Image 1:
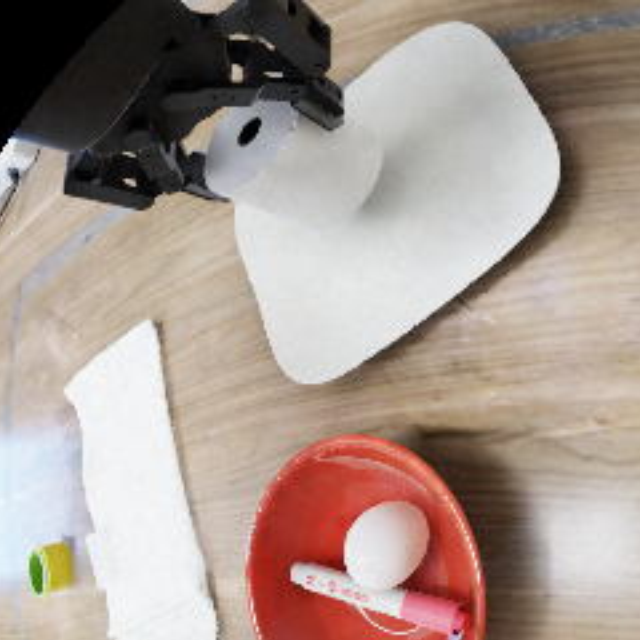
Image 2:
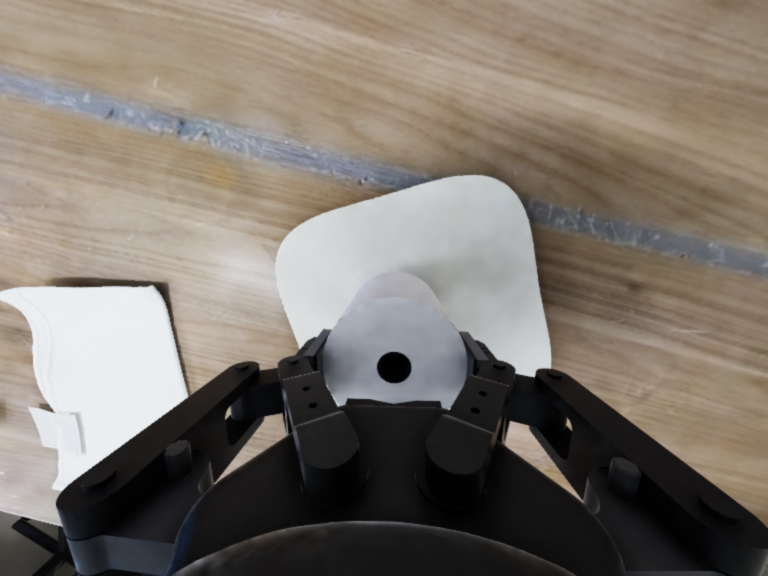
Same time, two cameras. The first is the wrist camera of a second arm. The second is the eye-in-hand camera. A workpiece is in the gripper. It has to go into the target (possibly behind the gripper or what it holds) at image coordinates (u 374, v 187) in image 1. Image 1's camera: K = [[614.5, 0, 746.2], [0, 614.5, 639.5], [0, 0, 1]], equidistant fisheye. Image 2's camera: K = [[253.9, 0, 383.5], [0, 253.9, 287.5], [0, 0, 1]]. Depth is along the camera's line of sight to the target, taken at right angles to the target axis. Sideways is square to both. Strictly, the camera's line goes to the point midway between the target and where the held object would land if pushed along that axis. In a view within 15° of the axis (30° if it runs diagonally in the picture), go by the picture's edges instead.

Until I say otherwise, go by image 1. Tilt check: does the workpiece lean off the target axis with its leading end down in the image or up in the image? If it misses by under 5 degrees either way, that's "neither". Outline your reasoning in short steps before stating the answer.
Leading end at x=335, y=178
50 mm back along its center line: x=284, y=150
If it were straight, that would be at x=285, y=148
The difference has a component of 2.2 px down in the image
At about 1.9 px/mm, that's 2.2 / 1.9 = 1.2 mm
Its tail end leans asin(1.2 / 50) = 1° that way, so its leading end points up in the image
=> neither
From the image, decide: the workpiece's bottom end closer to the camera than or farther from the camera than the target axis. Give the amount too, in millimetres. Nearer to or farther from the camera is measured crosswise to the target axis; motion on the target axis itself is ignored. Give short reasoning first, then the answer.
Image 1: leading end at x=335, y=178, target at x=374, y=187
Image 2: leading end at x=395, y=315, target at x=414, y=319
Let g be the gap along the axis, d the offset away from image 1's camera, and s the offset downward in image 1
s ≈ 8.1 mm
In image 1 it looks 25.4 mm out along the axis: 0.7 g + 0.72 d - 0.01 s = 25.4
In image 2 it looks -7.1 mm out along the axis: 0.31 g - 0.88 d + 0.35 s = -7.1
Solving: g = 18.2 mm, d = 17.7 mm
=> 17.7 mm farther
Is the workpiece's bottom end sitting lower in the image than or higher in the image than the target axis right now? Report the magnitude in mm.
8.1 mm lower
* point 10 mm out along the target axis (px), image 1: x=366, y=182
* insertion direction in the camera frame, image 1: [0.01, -0.26, 0.97]
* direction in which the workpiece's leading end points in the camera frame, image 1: [0.01, -0.29, 0.96]
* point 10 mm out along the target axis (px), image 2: x=415, y=323
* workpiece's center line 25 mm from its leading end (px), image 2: x=394, y=326
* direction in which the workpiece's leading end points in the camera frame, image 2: [0.05, -0.21, 0.98]
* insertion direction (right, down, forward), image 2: [0.04, -0.18, 0.98]
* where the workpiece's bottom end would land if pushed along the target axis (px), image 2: x=394, y=309
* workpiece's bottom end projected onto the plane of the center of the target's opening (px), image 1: x=351, y=188
